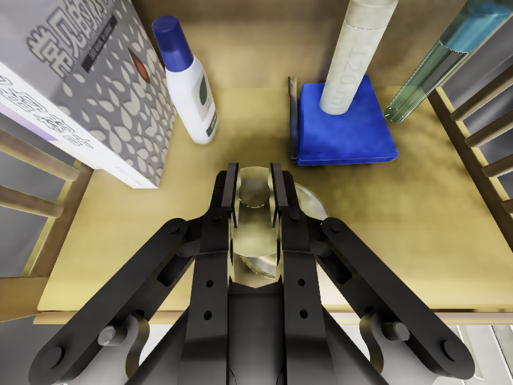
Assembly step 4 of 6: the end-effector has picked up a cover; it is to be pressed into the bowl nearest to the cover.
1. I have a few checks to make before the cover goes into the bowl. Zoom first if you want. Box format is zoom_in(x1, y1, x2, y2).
zoom_in(90, 100, 330, 340)
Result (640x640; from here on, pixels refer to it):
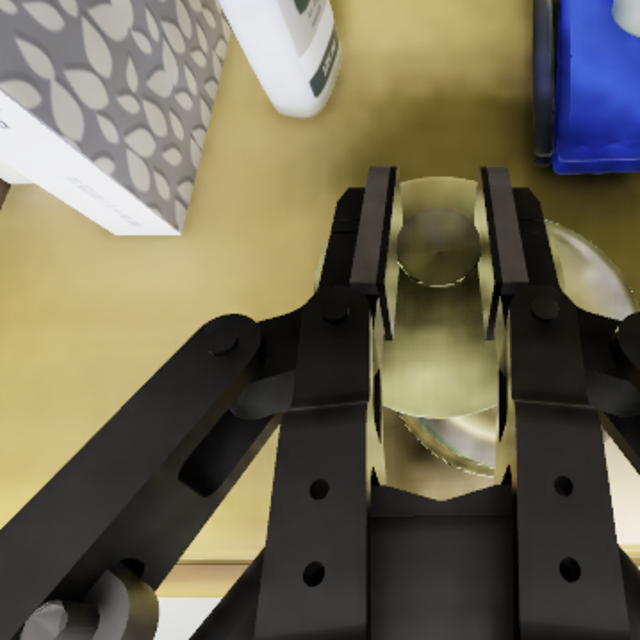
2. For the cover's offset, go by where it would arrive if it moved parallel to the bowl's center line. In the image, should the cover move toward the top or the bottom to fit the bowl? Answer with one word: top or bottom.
bottom
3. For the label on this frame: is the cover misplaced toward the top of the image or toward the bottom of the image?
Top
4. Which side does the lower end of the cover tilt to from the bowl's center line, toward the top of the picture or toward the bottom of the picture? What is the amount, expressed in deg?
1° down
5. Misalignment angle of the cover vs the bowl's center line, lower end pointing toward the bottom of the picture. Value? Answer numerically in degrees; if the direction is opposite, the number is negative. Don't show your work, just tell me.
+1
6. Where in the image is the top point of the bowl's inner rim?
(506, 221)
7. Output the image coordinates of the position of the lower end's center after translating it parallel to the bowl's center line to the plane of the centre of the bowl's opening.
(441, 311)
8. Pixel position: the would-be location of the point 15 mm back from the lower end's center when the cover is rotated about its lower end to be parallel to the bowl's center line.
(438, 267)
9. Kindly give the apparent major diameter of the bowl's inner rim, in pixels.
247
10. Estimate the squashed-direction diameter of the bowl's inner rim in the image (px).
232
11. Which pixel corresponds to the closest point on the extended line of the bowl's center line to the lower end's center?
(524, 306)
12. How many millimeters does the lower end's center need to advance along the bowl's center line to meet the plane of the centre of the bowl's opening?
29 mm
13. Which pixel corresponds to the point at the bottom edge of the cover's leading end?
(439, 418)
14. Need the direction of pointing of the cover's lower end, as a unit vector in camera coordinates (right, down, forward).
[0.00, 0.41, 0.91]
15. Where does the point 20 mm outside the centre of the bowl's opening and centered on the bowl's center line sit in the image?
(520, 314)
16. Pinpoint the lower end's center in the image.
(439, 285)
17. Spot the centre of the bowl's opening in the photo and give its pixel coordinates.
(512, 329)
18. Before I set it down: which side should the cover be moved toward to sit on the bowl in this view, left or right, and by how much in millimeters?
Right, 25 millimeters
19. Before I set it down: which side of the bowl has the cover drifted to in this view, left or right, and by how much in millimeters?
Left, 25 millimeters
